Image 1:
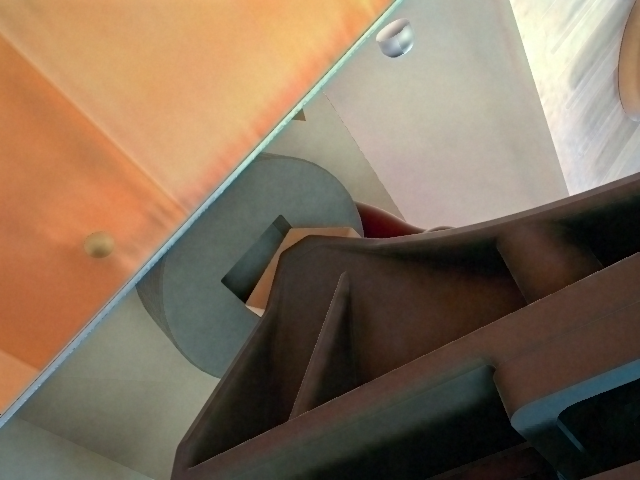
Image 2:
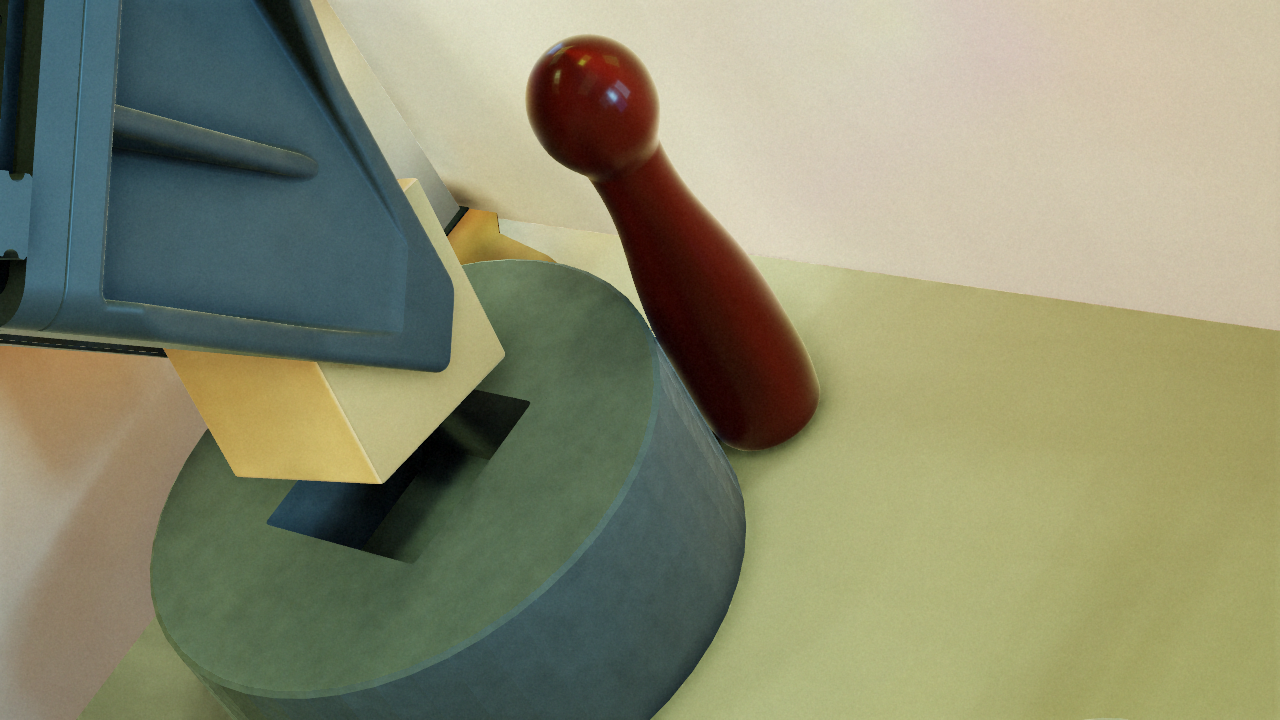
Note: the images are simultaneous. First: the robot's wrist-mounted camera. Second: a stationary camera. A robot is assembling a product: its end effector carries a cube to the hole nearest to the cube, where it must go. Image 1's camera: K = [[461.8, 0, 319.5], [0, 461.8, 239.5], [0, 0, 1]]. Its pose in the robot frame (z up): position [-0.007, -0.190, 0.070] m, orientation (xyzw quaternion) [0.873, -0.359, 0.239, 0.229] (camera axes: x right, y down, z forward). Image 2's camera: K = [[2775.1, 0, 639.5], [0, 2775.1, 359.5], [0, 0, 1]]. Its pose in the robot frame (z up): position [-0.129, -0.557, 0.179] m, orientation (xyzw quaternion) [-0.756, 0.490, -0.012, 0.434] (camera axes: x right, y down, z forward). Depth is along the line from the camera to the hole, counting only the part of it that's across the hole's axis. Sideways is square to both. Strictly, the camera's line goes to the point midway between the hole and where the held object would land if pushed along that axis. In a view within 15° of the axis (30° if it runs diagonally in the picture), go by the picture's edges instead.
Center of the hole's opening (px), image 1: x=277, y=274
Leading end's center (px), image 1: x=298, y=290
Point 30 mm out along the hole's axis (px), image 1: x=329, y=303
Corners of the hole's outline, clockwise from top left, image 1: x=280, y=213, x=326, y=268, x=274, y=331, x=219, y=281
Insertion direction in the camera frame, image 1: [-0.58, -0.23, 0.78]
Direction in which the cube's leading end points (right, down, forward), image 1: [-0.63, -0.01, 0.78]
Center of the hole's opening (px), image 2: x=397, y=463
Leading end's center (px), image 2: x=371, y=416
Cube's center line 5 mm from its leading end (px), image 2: x=355, y=387
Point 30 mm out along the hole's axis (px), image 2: x=294, y=319
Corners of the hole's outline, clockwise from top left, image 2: x=382, y=369, x=532, y=401, x=413, y=564, x=264, y=523
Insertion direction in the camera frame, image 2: [0.41, 0.67, 0.62]
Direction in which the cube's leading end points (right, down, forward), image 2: [0.38, 0.81, 0.45]
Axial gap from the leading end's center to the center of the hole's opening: 11.3 mm
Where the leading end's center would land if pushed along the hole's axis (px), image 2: x=408, y=469
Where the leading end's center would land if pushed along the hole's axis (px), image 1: x=281, y=279
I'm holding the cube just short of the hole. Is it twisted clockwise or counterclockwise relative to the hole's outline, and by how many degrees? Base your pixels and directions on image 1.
Counterclockwise, 5 degrees.
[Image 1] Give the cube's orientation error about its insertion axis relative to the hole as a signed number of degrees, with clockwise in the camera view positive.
-5°
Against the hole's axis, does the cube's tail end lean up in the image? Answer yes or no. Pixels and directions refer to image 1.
Yes
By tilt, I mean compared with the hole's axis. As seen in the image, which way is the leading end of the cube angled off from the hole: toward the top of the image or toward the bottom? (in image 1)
bottom
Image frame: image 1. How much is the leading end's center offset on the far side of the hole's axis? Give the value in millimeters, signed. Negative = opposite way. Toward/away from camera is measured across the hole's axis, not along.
2.6
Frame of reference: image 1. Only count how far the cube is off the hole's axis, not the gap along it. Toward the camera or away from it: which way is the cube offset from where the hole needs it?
Away
